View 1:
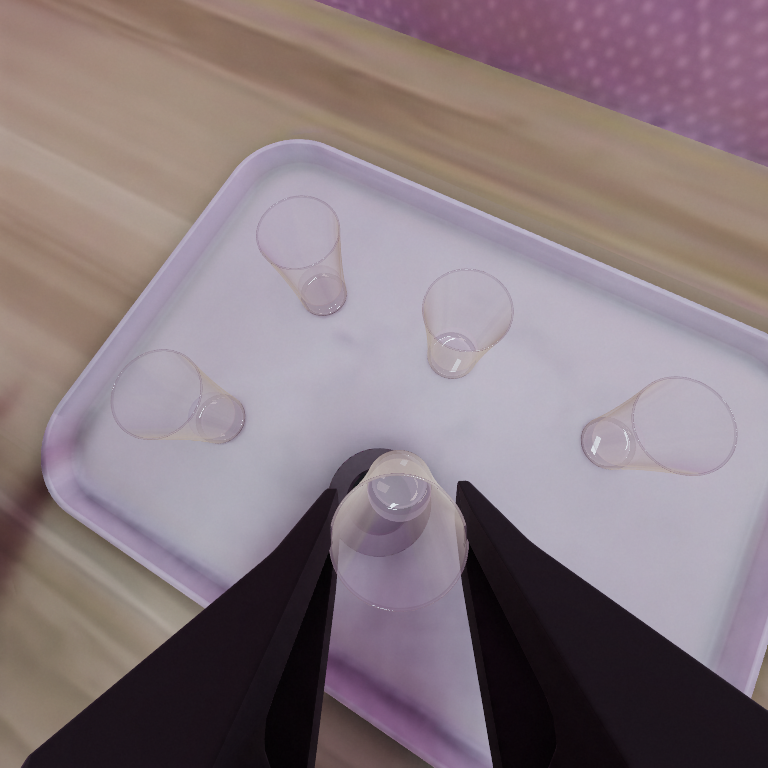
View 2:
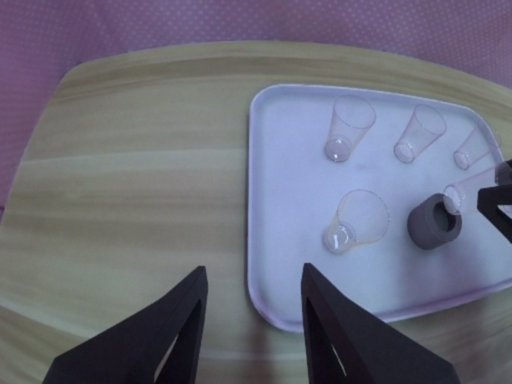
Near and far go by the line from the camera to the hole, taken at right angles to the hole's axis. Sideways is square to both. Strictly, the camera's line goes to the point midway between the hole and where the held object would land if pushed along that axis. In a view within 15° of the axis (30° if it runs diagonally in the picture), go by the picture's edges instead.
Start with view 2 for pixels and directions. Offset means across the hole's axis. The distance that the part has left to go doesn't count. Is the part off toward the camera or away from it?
away

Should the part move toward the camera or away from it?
toward

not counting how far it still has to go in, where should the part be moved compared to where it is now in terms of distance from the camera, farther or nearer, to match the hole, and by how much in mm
nearer, 7.0 mm

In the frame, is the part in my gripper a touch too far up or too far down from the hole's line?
up

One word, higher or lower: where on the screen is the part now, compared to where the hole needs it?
higher

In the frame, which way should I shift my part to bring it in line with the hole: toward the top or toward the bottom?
bottom

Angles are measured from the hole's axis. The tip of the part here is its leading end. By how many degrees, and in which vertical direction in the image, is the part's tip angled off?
16° up

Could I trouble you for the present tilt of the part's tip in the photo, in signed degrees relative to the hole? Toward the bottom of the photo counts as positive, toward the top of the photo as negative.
-16°

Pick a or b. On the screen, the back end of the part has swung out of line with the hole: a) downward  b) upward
a

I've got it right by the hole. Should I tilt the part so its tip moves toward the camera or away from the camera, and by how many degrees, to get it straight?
Tip away from the camera, 3°

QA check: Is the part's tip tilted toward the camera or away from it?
The tip is tilted 3° toward the camera.

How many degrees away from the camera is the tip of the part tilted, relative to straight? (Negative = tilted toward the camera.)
-3°
